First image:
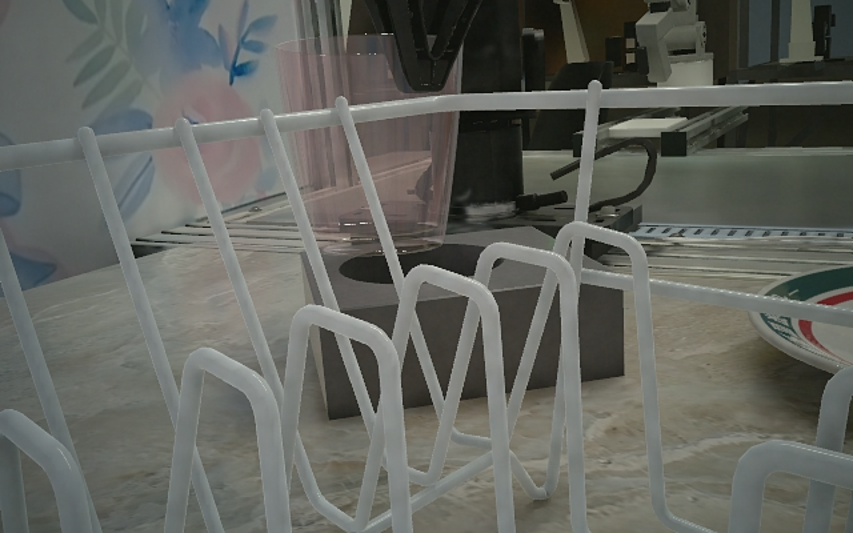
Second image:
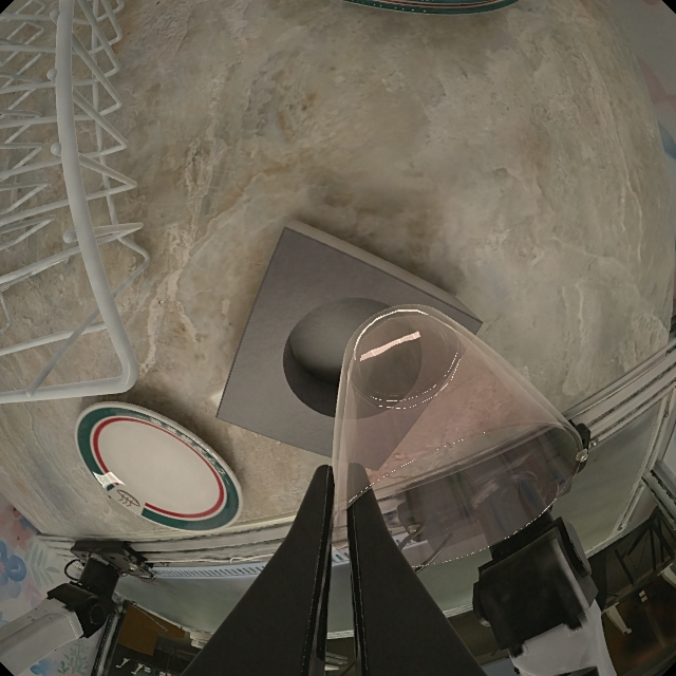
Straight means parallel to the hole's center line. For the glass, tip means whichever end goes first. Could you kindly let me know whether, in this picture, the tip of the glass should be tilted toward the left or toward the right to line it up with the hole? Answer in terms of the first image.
The tip should be tilted toward the right.
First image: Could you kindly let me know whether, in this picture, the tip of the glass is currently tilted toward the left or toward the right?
The tip is tilted toward the left.
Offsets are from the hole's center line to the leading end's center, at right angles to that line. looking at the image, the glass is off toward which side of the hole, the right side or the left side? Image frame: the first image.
the left side
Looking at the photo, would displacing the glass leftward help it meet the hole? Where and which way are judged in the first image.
No
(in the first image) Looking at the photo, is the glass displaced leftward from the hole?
Yes
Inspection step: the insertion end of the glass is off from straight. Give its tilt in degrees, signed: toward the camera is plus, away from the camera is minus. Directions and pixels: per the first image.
5°
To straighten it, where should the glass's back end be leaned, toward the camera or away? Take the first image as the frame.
It should be leaned toward the camera.
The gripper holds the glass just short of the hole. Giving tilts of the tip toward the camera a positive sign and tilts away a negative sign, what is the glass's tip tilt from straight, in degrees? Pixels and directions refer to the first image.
+5°
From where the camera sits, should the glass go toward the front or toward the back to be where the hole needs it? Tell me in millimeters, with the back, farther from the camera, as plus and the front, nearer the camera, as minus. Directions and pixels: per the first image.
-17.5 mm
